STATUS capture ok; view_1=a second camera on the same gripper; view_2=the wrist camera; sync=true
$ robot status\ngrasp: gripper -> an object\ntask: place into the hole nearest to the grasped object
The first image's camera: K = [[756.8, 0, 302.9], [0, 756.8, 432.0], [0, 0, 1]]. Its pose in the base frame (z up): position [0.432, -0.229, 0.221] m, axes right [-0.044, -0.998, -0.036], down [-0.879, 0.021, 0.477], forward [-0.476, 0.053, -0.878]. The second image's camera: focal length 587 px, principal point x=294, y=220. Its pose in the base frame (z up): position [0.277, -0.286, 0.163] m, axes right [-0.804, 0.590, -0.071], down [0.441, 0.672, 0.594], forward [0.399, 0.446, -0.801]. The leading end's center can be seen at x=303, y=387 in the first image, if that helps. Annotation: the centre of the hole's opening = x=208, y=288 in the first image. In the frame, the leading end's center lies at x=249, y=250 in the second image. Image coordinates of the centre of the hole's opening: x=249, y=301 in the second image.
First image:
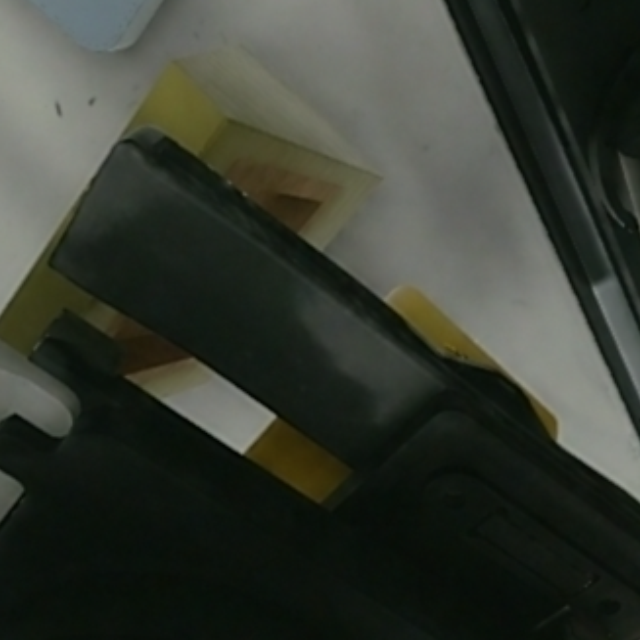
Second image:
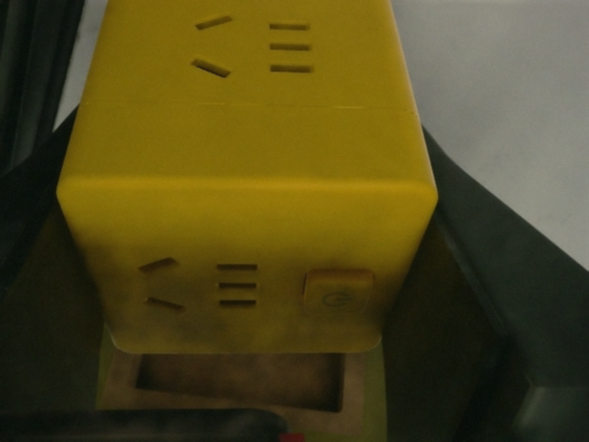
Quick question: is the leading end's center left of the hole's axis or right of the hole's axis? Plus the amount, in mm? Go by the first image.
0.0 mm
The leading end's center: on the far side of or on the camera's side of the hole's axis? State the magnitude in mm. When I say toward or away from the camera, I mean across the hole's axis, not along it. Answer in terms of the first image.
0.3 mm to the camera's side
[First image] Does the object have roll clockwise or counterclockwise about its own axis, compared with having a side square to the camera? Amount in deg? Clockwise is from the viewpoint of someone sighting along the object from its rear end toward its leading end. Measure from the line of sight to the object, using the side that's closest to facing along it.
28° counterclockwise
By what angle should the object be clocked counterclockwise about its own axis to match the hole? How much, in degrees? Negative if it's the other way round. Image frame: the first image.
-8
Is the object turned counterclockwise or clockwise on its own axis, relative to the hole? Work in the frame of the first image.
counterclockwise
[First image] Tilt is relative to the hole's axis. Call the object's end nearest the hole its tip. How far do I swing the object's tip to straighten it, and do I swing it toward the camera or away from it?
7°, away from the camera
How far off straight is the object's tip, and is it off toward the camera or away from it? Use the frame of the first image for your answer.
7°, toward the camera
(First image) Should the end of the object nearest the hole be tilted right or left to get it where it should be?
right
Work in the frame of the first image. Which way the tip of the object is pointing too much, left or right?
It points too much to the left.
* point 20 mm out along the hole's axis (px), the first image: x=261, y=343
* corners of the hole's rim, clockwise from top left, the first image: x=231, y=183, x=324, y=201, x=193, y=357, x=73, y=389
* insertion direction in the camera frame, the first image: [-0.69, -0.72, 0.08]
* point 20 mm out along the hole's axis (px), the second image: x=249, y=275
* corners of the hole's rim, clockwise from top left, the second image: x=170, y=207, x=353, y=229, x=342, y=413, x=126, y=387
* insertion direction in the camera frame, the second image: [-0.07, 0.50, 0.86]
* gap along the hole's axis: 35.8 mm
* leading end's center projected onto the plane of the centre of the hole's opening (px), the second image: x=248, y=302
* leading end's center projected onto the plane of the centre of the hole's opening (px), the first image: x=208, y=287
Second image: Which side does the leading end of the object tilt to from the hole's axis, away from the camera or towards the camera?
towards
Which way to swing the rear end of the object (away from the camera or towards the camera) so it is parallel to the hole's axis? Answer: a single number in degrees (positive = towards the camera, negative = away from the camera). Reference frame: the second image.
8
